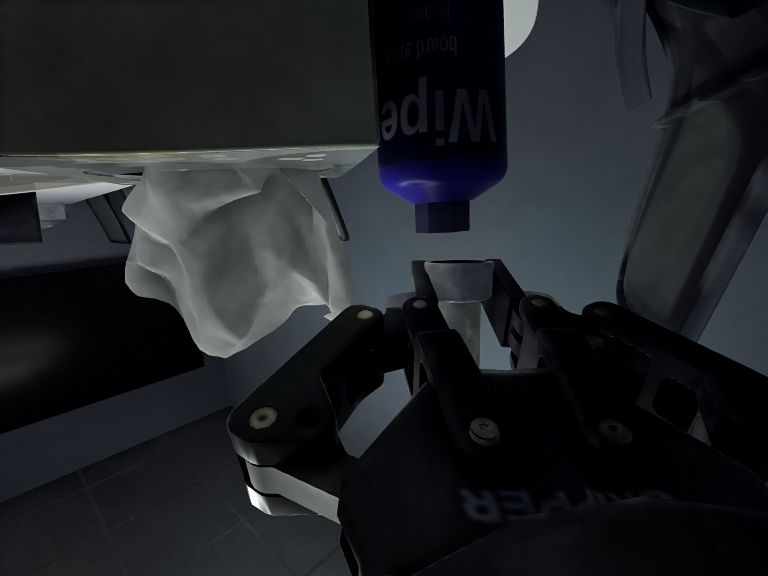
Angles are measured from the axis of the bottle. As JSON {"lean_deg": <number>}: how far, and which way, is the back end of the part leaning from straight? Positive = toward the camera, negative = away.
{"lean_deg": 5}
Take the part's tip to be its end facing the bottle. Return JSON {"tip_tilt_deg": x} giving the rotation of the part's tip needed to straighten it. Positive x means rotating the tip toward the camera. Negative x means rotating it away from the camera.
{"tip_tilt_deg": 5}
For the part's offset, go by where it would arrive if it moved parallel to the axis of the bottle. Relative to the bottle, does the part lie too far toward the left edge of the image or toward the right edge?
It lies too far toward the right edge.
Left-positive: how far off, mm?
-6 mm
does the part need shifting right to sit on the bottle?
no
